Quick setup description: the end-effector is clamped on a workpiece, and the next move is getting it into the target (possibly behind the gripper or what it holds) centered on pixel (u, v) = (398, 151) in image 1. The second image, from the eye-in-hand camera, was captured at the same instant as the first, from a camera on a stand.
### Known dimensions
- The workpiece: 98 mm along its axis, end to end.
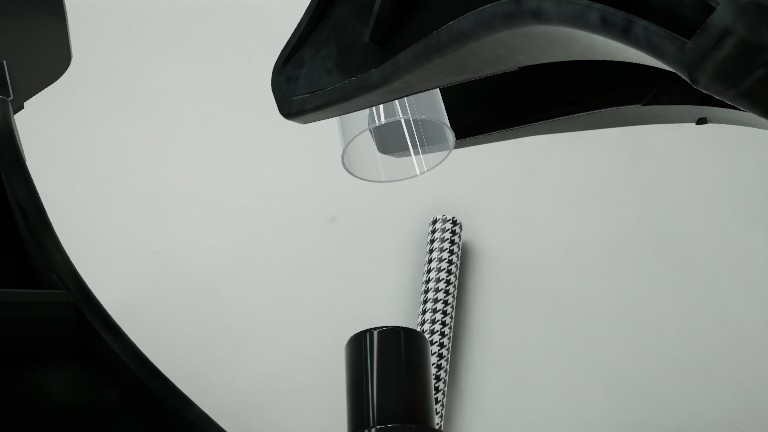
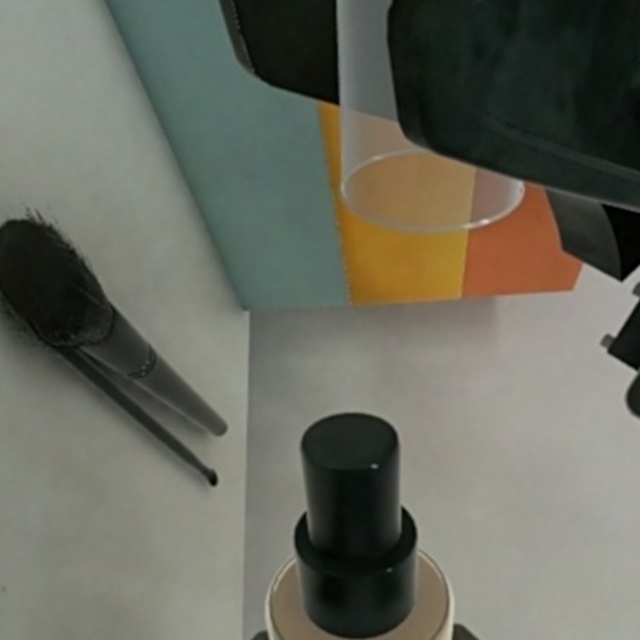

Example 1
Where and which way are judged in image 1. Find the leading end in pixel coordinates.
(386, 341)
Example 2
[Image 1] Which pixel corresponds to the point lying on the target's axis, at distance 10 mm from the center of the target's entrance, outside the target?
(409, 194)
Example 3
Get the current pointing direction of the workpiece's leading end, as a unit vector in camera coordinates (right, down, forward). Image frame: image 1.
[-0.05, -0.86, 0.51]
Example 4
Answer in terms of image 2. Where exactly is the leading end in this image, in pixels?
(349, 436)
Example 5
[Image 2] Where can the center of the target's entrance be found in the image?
(430, 188)
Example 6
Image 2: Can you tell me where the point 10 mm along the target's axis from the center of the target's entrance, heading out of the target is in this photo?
(427, 263)
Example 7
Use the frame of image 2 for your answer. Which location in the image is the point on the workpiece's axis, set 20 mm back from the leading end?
(354, 528)
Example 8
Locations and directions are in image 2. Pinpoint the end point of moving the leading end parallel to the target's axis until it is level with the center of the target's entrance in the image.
(336, 223)
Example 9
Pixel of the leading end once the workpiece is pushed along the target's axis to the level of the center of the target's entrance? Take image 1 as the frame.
(354, 188)
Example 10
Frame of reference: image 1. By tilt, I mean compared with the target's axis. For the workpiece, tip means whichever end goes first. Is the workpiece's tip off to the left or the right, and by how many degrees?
The right, 8°
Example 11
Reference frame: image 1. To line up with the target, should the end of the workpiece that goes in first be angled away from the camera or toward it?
toward
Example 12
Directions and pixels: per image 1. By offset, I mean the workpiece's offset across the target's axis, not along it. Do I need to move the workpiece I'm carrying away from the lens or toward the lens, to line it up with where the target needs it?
I need to move it toward the lens.
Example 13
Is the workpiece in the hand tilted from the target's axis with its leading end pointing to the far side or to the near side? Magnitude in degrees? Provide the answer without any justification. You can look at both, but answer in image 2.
8° to the far side
